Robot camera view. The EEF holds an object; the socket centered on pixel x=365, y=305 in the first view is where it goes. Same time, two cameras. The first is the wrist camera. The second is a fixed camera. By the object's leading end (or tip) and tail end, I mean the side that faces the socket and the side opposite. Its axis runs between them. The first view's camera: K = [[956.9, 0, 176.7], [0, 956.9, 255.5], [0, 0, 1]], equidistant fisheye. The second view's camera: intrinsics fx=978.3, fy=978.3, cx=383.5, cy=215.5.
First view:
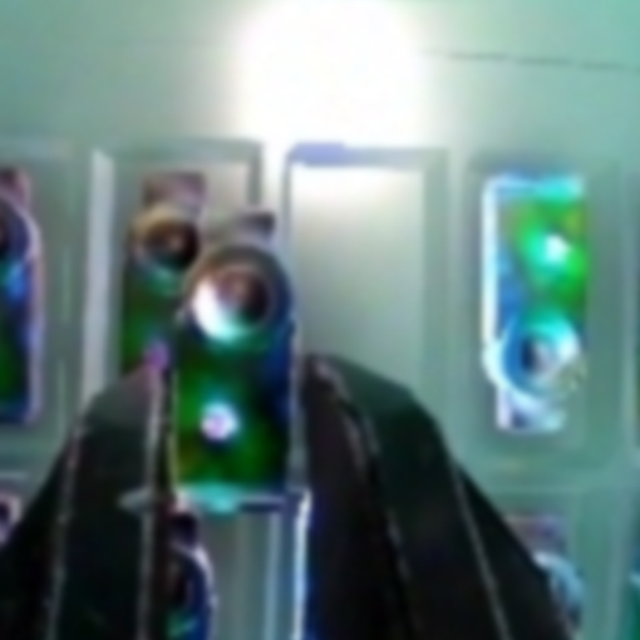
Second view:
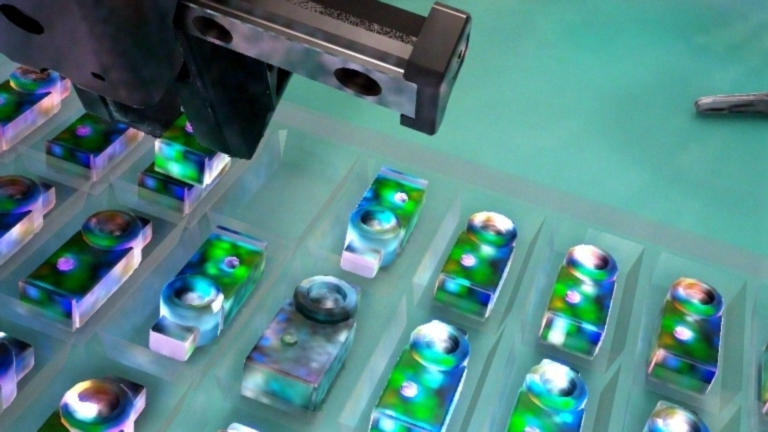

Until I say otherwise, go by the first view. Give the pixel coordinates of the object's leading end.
(232, 353)
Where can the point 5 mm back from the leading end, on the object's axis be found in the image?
(235, 358)
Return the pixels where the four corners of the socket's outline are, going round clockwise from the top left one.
(282, 140), (449, 148), (443, 470), (272, 467)
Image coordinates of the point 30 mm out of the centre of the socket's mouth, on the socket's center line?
(414, 292)
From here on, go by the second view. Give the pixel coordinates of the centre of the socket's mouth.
(288, 179)
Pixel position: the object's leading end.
(214, 138)
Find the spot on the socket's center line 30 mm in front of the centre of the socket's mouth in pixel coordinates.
(302, 64)
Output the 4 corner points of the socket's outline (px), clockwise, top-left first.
(281, 127), (361, 153), (296, 241), (205, 209)
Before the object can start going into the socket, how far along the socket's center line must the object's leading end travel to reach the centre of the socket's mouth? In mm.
9 mm
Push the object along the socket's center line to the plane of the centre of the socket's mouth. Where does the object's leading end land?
(211, 171)
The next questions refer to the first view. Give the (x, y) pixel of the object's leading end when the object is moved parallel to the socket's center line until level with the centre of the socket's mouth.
(231, 352)
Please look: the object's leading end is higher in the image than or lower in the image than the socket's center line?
lower
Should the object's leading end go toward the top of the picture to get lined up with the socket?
yes
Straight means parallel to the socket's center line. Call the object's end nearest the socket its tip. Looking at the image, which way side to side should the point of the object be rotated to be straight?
Right
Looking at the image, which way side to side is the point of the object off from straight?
Left
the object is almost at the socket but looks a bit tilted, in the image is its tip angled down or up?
its tip is angled up.
